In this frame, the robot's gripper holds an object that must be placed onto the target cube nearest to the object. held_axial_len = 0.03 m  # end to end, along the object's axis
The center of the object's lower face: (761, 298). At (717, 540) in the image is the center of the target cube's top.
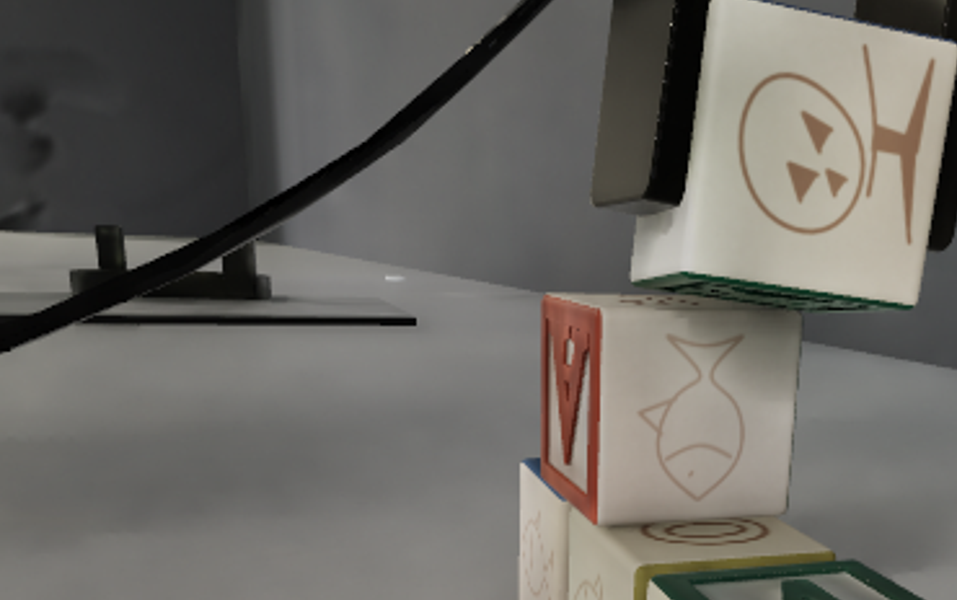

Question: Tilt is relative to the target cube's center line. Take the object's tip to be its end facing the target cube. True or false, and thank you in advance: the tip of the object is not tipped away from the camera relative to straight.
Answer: True

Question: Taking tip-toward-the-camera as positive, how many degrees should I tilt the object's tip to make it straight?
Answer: -7.3 degrees

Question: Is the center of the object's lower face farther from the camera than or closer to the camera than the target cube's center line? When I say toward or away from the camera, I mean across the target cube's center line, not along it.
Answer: Farther

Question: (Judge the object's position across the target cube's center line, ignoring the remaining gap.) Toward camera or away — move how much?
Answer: 2.0 mm toward the camera.

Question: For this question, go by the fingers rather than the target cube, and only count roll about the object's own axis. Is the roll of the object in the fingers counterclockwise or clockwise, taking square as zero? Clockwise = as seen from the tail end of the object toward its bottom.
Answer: Clockwise

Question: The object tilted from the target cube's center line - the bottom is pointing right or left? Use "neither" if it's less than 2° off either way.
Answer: Left

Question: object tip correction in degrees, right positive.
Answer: 4.1

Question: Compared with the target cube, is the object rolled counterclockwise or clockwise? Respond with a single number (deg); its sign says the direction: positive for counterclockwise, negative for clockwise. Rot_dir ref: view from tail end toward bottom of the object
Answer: -8.1

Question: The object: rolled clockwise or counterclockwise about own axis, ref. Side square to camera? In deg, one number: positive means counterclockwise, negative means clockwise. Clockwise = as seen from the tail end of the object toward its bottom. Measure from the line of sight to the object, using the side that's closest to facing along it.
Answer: 18.8

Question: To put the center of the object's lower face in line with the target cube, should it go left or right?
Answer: Left

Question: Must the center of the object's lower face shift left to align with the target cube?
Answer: Yes

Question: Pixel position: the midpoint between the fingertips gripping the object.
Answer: (767, 230)

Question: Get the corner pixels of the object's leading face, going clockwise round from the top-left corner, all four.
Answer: (626, 286), (680, 276), (920, 311), (824, 315)

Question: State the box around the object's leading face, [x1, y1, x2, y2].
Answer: [626, 276, 920, 315]

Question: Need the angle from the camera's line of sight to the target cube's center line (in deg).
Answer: 73.3

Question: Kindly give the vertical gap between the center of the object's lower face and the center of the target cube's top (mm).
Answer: 32.6

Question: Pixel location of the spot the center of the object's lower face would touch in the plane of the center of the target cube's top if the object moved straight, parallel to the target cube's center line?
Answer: (743, 538)

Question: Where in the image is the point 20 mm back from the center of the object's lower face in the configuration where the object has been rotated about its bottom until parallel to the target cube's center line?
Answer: (774, 132)
